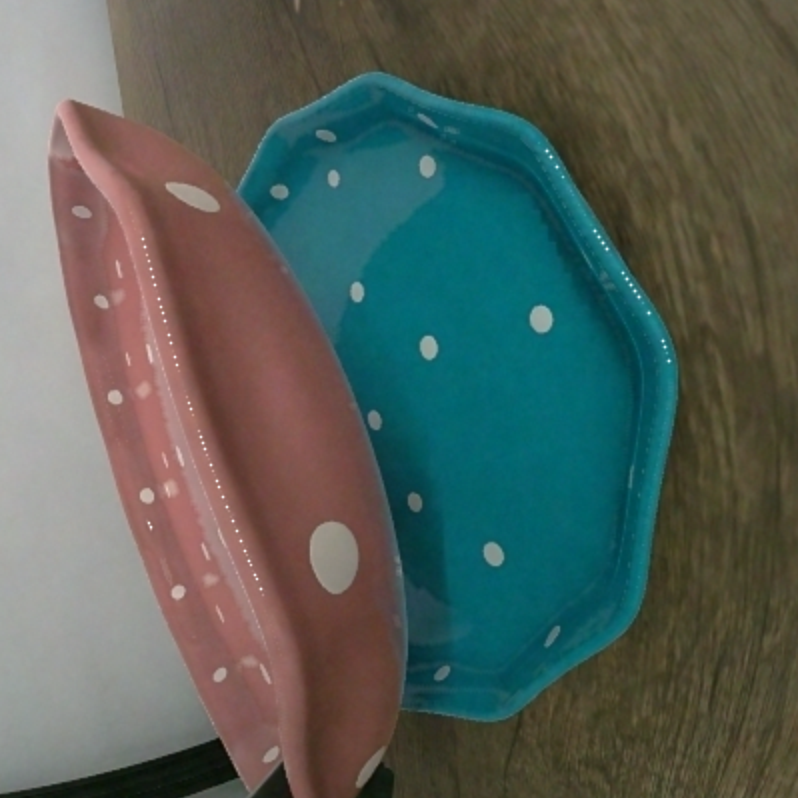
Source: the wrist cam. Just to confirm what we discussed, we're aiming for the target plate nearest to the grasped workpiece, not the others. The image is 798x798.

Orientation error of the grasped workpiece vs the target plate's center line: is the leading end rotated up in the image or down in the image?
Up
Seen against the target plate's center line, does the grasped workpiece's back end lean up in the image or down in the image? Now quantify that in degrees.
Down, 7°
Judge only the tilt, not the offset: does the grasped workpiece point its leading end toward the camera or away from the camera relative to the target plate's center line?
Toward
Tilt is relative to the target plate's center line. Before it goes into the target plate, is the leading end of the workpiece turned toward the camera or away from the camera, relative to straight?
toward
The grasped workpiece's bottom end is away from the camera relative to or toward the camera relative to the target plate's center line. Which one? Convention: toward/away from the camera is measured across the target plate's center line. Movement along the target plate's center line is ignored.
Away
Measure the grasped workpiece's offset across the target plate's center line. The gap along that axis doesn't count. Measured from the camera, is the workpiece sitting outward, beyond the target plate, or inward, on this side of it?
Outward
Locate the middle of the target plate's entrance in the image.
(342, 418)
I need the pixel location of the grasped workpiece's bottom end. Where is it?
(218, 464)
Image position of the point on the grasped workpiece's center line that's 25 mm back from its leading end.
(134, 491)
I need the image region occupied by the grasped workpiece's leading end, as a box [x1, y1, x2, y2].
[128, 144, 412, 748]
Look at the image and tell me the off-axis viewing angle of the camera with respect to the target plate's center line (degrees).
54°
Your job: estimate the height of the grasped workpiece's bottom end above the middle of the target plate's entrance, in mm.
39.2 mm
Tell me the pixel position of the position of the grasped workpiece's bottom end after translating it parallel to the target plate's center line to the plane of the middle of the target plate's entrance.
(330, 437)
